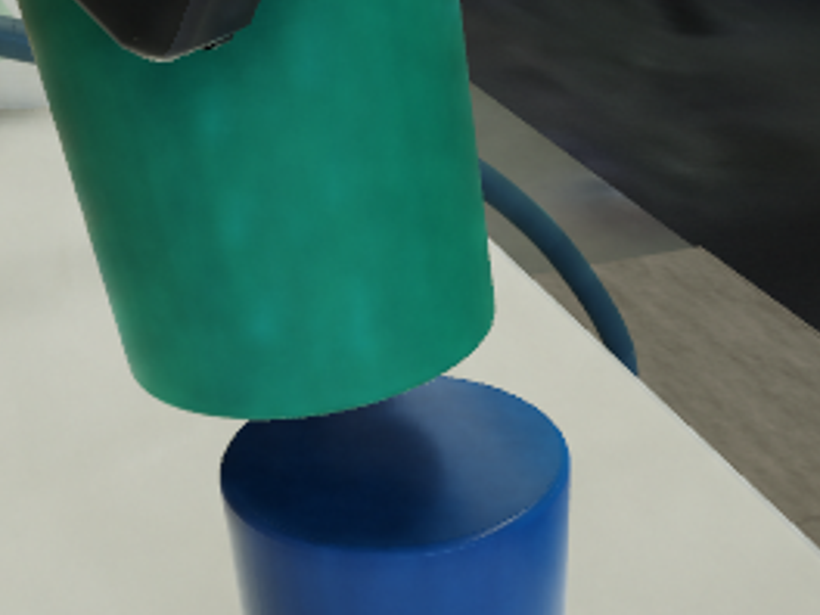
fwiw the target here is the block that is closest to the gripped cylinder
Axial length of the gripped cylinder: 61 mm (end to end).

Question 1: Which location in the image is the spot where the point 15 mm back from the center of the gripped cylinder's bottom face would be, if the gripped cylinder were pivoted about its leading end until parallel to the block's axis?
[297, 149]
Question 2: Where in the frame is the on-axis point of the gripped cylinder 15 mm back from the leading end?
[277, 149]
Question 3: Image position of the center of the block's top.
[396, 451]
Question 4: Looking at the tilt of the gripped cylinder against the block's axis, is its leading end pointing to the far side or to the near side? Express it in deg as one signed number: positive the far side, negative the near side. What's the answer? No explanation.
-1
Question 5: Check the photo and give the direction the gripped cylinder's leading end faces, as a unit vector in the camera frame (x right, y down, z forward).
[0.08, 0.80, 0.59]
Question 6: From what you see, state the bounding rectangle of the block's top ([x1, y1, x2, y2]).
[219, 369, 572, 552]
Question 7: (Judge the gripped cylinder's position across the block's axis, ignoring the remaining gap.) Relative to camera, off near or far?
Far
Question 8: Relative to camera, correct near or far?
Near
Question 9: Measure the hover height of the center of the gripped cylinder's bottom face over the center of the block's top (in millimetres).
9.8 mm
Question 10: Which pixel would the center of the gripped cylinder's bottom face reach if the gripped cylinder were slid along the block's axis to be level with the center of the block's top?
[326, 438]
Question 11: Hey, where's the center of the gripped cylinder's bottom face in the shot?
[315, 334]
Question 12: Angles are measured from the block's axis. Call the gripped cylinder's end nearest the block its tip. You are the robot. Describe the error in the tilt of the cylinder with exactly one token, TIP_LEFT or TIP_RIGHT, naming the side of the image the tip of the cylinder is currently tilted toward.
TIP_RIGHT
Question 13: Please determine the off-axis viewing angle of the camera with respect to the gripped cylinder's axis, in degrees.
66 deg
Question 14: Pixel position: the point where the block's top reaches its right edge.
[569, 439]
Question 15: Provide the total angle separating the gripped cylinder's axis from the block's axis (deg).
6 deg
